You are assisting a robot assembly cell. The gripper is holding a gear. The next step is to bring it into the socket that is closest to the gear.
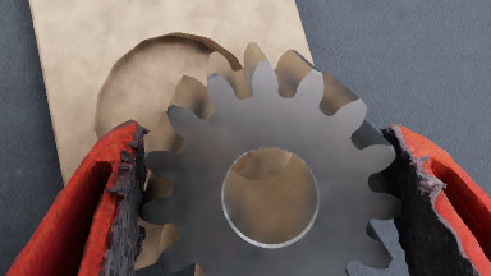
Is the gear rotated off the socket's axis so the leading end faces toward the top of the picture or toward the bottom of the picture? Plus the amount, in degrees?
10° up
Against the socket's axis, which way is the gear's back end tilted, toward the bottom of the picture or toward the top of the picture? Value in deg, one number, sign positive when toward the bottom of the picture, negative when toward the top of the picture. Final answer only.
10
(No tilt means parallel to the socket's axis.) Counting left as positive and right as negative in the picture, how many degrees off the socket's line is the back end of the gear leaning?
14°
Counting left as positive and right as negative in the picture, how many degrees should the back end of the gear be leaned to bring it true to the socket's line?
-14°
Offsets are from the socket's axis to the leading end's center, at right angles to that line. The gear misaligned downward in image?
Yes
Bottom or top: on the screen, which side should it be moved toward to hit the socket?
top
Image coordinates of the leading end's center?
[257, 143]
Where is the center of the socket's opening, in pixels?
[179, 117]
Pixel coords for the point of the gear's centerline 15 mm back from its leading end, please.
[264, 171]
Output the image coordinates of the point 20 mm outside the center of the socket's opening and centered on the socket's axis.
[194, 125]
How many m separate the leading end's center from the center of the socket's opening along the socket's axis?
Unclear when looking along the axis: roughly 0.0190 to 0.0330 m. A look from the side would settle it.
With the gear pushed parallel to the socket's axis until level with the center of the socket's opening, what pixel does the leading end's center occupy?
[225, 128]
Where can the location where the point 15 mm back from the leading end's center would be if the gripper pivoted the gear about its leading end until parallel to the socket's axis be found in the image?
[283, 155]
